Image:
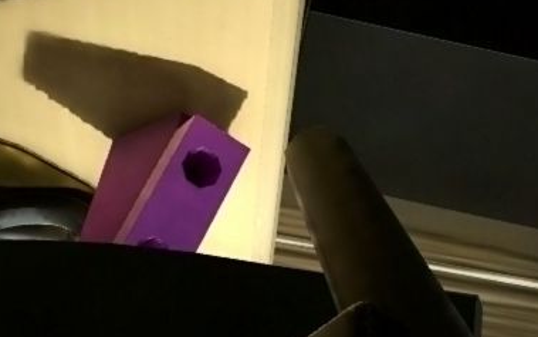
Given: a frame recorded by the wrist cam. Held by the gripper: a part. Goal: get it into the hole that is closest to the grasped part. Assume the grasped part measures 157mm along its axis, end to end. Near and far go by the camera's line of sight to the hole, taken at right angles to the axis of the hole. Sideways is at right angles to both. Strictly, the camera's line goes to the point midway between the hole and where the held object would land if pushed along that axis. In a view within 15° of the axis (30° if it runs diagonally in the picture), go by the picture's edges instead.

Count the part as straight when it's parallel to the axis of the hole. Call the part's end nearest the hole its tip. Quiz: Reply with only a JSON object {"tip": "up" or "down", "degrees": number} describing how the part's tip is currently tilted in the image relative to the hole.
{"tip": "up", "degrees": 18.9}
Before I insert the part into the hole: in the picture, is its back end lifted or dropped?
Dropped
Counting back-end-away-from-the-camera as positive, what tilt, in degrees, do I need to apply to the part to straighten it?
27.8 degrees
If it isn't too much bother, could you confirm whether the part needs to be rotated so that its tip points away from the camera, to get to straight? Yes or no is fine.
No
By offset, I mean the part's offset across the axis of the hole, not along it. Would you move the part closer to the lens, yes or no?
No
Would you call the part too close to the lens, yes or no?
Yes
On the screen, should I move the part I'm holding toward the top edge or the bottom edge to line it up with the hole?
bottom
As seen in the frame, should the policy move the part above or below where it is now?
Below
